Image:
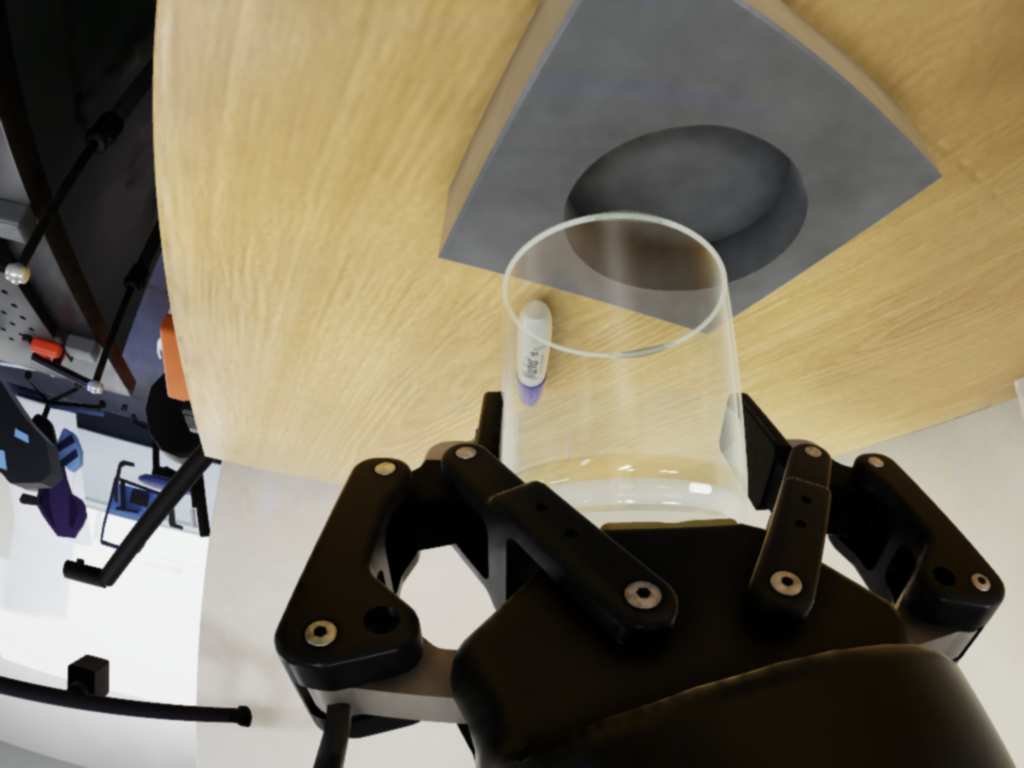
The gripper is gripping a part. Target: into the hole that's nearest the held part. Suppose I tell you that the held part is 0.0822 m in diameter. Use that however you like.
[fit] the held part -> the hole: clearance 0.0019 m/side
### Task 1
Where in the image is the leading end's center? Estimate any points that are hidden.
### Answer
[616, 293]
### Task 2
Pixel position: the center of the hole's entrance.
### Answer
[689, 222]
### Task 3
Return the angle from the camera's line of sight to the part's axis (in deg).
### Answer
51°
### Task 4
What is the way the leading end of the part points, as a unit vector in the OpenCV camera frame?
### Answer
[0.06, -0.88, 0.47]
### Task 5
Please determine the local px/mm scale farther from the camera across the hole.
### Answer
1.9
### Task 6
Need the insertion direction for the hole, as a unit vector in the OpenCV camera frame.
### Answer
[0.05, -0.92, 0.38]
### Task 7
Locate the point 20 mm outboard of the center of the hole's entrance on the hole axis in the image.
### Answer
[698, 270]
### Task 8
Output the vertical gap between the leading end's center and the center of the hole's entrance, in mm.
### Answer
13.7 mm
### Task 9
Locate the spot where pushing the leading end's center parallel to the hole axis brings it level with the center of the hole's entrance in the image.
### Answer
[614, 262]
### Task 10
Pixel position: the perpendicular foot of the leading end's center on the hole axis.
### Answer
[695, 254]
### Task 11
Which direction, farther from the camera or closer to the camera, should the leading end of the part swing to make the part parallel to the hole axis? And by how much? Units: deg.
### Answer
closer, 6°
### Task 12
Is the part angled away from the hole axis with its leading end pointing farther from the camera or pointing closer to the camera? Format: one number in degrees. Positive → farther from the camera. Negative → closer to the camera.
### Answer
6
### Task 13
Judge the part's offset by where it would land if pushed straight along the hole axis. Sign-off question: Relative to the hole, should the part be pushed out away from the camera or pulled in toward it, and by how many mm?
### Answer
In toward the camera, 18.9 mm
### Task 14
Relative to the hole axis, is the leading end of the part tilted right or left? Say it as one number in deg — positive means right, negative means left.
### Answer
-1
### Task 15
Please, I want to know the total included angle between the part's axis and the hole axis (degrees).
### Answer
6°
